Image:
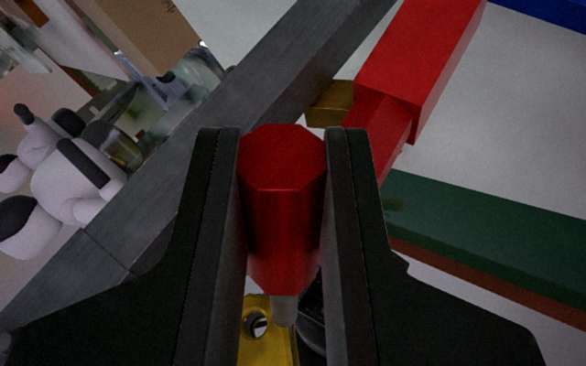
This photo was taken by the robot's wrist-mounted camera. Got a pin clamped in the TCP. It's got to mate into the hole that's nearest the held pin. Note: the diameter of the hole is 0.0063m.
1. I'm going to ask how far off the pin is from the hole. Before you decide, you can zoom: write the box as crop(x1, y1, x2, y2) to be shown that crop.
crop(210, 216, 360, 366)
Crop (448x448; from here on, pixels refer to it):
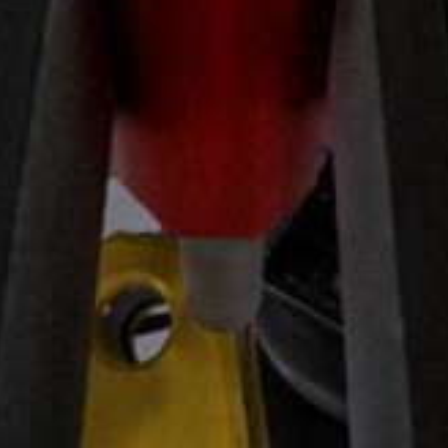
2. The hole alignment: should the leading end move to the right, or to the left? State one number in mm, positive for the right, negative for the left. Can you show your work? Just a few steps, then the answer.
Leading end at (223, 306), hole at (131, 321)
Gap along the axis ≈ 2.7 mm
Pushed straight in, it lands at (228, 312)
Its miss has a component of 97.1 px to the right
Scale that way ≈ 12.16 px/mm
Offset = 97.1 / 12.16 = 8.0 mm
Answer: -8.0
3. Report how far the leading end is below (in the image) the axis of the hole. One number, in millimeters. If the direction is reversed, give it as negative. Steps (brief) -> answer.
Leading end at (223, 306), hole at (131, 321)
Gap along the axis ≈ 2.7 mm
Pushed straight in, it lands at (228, 312)
Its miss has a component of 7.1 px toward the top of the picture
Scale that way ≈ 12.93 px/mm
Offset = 7.1 / 12.93 = 0.5 mm
Answer: -0.5
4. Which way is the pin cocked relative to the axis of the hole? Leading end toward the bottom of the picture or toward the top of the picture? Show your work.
Leading end at (223, 306)
30 mm back along its center line: (218, 116)
If it were straight, that would be at (142, 224)
The difference has a component of 110.0 px toward the top of the picture
At about 17.04 px/mm, that's 110.0 / 17.04 = 6.5 mm
Its rear end leans asin(6.5 / 30) = 13° that way, so its leading end points toward the bottom of the picture
Answer: down
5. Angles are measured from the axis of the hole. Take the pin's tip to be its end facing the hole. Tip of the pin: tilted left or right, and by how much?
Left by 8°
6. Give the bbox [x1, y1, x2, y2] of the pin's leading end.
[189, 274, 257, 340]
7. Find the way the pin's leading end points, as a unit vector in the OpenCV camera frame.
[-0.01, 0.64, 0.77]
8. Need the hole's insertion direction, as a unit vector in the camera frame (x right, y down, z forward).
[0.13, 0.45, 0.88]
